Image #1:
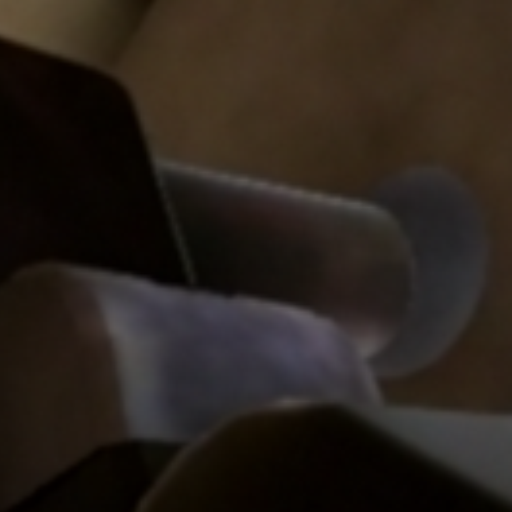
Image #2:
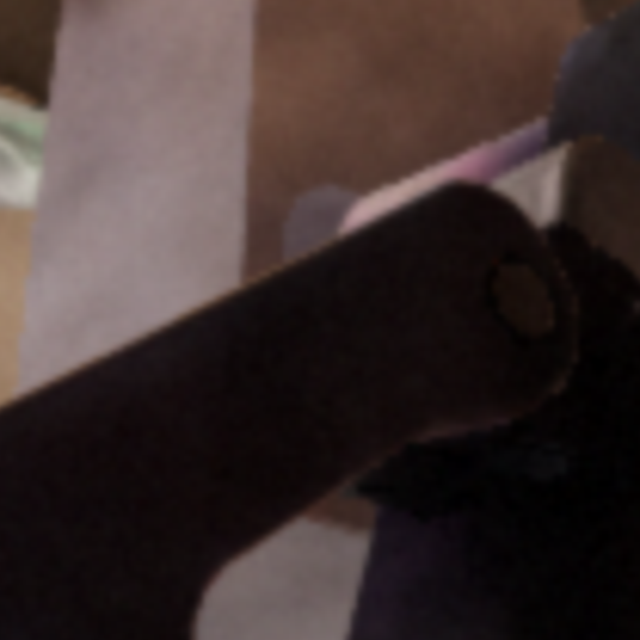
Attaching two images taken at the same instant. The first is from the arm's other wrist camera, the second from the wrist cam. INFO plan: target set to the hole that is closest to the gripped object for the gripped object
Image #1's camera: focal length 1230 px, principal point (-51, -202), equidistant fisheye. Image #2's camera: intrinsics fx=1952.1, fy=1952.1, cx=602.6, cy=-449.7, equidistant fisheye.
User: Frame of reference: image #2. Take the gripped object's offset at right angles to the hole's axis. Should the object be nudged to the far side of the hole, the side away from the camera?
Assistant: Yes
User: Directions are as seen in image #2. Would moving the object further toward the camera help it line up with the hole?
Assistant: No
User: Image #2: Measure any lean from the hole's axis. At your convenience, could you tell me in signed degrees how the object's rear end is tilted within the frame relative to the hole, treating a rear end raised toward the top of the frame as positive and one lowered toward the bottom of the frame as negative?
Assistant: -4.6°
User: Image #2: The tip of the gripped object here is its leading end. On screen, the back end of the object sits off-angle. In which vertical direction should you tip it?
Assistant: Up
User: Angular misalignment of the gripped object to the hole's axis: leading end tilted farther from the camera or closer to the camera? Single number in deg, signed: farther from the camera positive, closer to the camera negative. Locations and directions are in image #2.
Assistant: +6.0
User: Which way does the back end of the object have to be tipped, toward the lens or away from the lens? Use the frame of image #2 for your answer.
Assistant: Away from the lens
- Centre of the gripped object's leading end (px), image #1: (355, 283)
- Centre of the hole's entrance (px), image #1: (403, 270)
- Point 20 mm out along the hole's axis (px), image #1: (240, 225)
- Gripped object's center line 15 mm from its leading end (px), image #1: (234, 267)
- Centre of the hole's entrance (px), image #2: (359, 275)
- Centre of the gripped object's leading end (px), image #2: (390, 263)
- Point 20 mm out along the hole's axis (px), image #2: (499, 199)
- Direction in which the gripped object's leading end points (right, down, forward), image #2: [-0.72, 0.49, 0.49]
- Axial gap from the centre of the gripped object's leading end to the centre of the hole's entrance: 6.3 mm
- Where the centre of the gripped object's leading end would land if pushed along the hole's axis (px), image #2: (348, 286)
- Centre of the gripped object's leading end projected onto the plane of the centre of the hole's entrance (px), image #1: (403, 295)
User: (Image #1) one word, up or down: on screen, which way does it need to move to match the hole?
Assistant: up
